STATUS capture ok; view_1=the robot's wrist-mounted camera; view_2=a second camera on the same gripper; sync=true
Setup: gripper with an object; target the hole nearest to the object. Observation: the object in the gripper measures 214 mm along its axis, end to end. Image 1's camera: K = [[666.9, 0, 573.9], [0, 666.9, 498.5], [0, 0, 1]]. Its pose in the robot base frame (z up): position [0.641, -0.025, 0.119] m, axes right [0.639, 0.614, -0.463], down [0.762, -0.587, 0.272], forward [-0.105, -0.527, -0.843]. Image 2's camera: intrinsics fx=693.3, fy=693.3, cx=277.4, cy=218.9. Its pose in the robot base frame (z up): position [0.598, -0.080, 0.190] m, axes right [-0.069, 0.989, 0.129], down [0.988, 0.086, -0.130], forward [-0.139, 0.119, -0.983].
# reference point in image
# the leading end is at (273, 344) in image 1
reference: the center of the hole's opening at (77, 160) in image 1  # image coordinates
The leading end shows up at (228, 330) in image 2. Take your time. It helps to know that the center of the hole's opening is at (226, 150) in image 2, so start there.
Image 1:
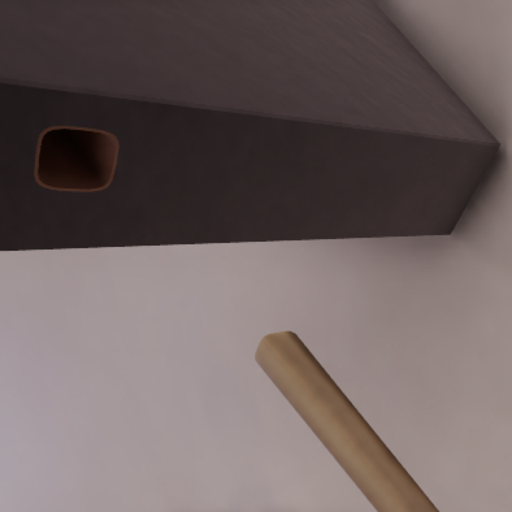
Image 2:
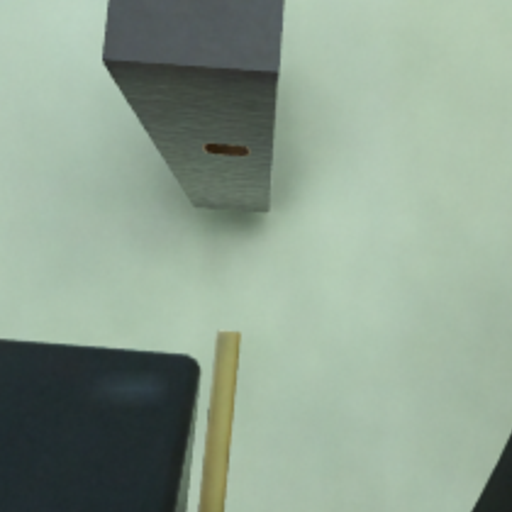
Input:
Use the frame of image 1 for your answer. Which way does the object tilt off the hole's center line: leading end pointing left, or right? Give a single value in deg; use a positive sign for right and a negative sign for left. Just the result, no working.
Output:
0
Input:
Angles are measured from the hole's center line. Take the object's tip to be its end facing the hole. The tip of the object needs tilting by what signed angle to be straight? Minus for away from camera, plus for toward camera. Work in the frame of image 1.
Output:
-2°
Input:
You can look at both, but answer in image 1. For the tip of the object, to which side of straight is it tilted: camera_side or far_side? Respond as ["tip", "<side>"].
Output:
["tip", "camera_side"]
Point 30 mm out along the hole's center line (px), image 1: (235, 360)
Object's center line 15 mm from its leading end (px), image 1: (359, 450)
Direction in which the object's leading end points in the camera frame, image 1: [-0.64, -0.77, 0.07]
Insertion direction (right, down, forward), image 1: [-0.64, -0.76, 0.10]
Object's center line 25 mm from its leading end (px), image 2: (214, 481)
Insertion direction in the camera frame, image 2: [0.07, -0.99, 0.14]
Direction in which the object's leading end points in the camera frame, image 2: [0.09, -0.99, 0.12]
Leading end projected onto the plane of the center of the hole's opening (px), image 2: (242, 155)
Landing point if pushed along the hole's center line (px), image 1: (110, 141)
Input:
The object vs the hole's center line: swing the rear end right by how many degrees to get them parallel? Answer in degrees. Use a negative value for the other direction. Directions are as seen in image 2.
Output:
1
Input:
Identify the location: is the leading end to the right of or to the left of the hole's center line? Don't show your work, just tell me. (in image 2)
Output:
Right
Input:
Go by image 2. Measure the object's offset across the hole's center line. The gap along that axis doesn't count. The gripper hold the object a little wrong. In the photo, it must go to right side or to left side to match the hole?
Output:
Left side
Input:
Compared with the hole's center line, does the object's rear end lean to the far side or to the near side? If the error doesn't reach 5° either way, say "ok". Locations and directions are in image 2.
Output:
ok
